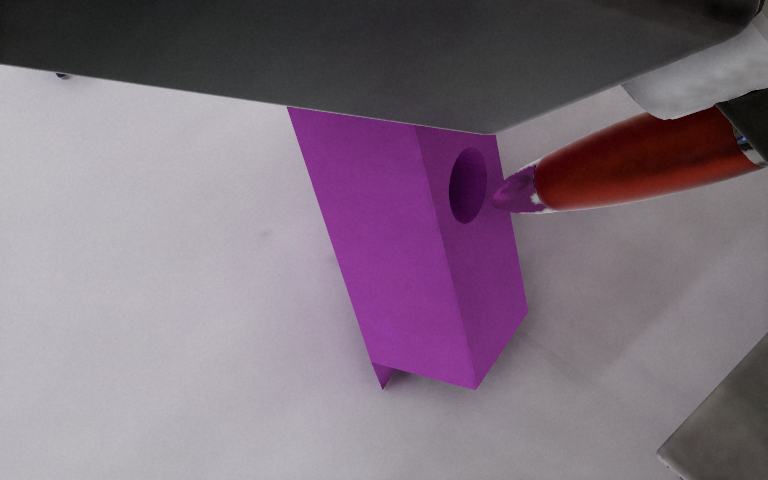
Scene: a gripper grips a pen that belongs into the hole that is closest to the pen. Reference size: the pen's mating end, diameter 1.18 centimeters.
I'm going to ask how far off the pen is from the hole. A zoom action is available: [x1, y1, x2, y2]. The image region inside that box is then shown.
[350, 0, 750, 400]
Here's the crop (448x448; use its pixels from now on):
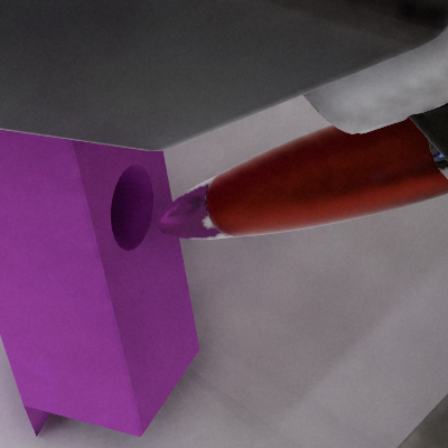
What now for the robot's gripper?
Tilt the pen's tail end 15 degrees toward the bottom of the picture and 23 degrees away from the viewer, pivoting on its leading end. Shift the pen 2.0 mm toward the top of the picture and 6.2 mm toward the viewer. Then guide it straight in.
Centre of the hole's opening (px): (132,207)
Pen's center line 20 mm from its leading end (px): (252,198)
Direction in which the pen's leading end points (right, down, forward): [-0.55, 0.15, 0.82]
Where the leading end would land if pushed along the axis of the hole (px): (149,222)
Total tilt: 27 degrees
